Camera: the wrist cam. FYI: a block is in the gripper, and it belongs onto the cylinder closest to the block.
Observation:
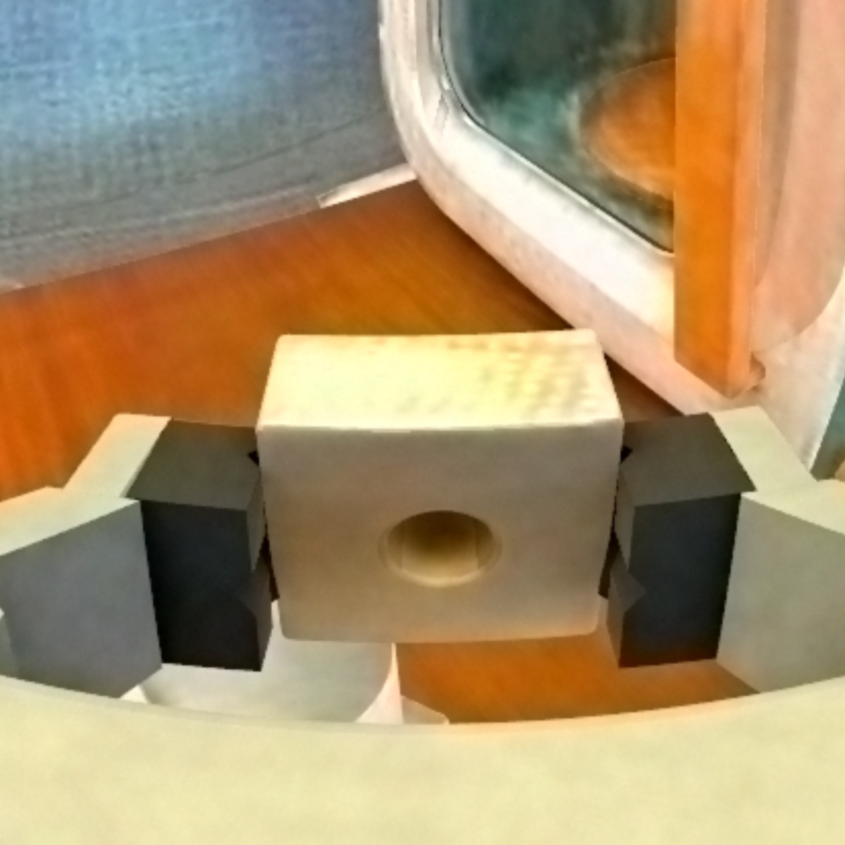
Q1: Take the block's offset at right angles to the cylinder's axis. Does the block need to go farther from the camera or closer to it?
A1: Farther from the camera, by 4 mm.
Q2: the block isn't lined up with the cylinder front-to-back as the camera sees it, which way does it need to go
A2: back, away from the camera
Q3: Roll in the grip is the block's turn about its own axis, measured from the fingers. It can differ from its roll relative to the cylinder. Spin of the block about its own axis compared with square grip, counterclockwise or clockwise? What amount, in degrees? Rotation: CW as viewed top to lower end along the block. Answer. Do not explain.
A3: counterclockwise, 1°
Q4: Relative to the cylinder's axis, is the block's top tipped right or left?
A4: right
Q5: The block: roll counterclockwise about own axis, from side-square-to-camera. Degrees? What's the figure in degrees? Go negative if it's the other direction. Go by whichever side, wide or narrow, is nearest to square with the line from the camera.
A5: +1
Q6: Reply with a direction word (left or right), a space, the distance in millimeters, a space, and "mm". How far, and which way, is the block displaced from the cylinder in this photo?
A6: right 19 mm
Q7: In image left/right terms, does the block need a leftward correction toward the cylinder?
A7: Yes
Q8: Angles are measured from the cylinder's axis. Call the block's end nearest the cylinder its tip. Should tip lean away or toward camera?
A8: away
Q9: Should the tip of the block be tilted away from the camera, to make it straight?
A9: Yes
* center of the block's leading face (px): (438, 593)
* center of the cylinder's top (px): (262, 647)
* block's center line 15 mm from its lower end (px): (438, 492)
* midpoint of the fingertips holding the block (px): (439, 485)
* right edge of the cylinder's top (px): (394, 632)
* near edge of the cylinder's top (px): (273, 755)
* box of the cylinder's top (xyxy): [133, 551, 395, 755]
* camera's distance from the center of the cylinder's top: 12.0 cm
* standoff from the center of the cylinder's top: 14 mm
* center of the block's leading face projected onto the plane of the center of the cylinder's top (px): (440, 654)
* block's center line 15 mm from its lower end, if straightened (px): (434, 508)
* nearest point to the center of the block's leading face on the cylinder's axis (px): (244, 584)
